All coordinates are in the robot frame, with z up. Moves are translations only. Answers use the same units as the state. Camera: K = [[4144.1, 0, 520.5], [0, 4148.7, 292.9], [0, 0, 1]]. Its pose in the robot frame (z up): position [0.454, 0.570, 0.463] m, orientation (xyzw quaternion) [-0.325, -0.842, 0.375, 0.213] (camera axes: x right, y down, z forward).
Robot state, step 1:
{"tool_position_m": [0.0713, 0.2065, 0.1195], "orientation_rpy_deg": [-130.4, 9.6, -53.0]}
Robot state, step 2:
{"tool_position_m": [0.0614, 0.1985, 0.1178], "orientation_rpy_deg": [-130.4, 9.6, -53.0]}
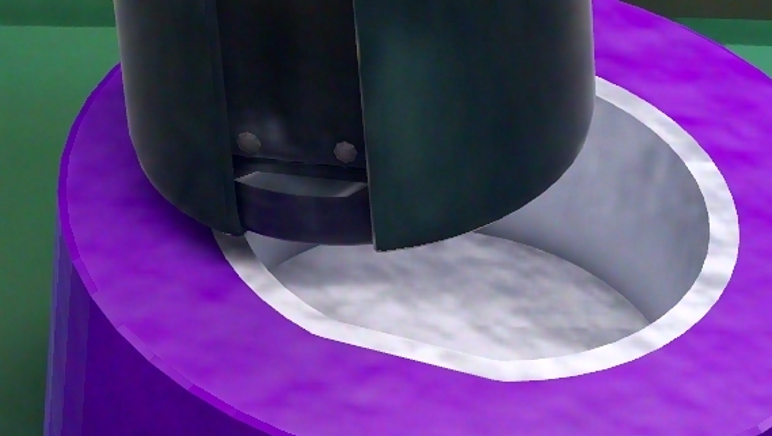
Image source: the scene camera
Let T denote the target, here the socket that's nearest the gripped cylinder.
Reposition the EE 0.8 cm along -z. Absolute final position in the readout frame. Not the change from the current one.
[0.0614, 0.1985, 0.1098]

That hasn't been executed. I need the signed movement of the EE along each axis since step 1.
[-0.0099, -0.0080, -0.0017]

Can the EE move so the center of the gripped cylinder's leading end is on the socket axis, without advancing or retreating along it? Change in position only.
[-0.0092, 0.0181, 0.0000]
